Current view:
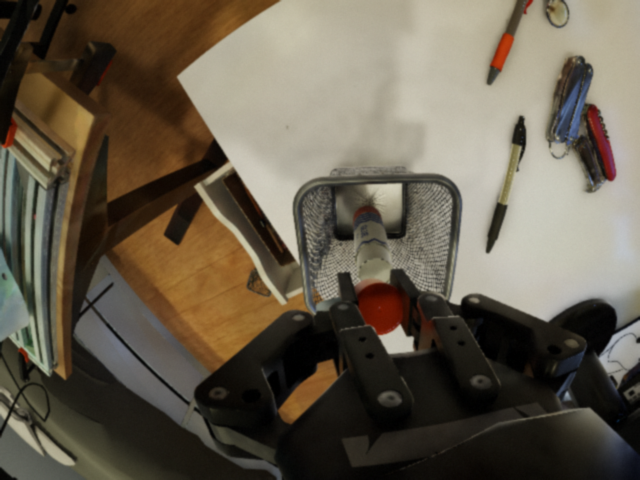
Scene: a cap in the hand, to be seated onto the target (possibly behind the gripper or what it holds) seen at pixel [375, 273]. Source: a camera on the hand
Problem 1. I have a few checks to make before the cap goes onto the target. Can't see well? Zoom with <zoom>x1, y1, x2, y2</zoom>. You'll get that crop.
<zoom>290, 240, 440, 390</zoom>
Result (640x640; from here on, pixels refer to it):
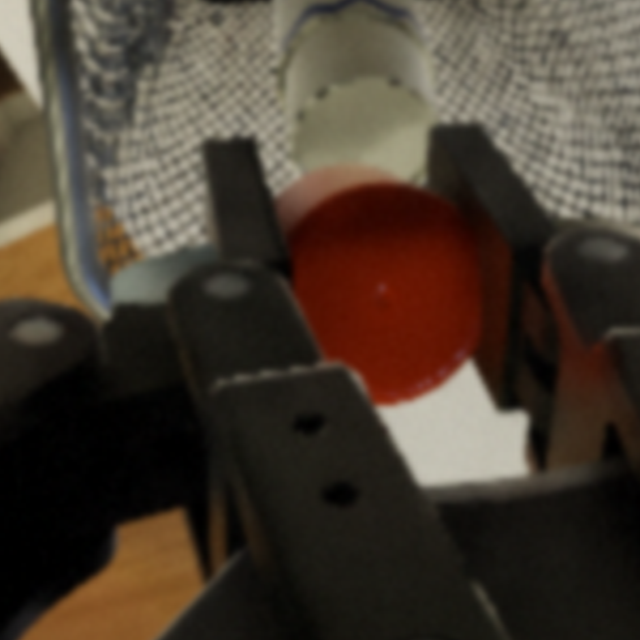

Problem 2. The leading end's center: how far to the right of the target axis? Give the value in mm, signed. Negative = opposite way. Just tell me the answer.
-5

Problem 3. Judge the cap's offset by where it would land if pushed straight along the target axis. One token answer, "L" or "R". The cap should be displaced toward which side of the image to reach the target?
R

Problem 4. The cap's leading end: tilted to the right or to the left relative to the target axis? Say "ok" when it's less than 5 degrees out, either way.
left

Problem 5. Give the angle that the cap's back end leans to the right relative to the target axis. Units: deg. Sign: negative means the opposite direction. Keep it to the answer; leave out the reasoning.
10

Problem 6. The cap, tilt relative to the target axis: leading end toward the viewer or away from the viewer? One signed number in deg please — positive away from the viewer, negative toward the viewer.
27

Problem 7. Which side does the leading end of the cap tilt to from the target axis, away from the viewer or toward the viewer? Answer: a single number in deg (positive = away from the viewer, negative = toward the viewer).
27

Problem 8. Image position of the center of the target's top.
(365, 144)

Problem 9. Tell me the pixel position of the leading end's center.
(347, 264)

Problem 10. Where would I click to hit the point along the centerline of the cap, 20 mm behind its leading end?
(376, 291)

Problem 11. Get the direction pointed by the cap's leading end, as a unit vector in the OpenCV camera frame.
[-0.01, 0.04, 1.00]

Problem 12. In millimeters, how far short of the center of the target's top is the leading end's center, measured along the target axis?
30 mm

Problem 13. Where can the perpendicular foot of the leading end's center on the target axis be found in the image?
(381, 260)

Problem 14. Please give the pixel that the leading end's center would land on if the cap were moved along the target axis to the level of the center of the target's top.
(336, 147)
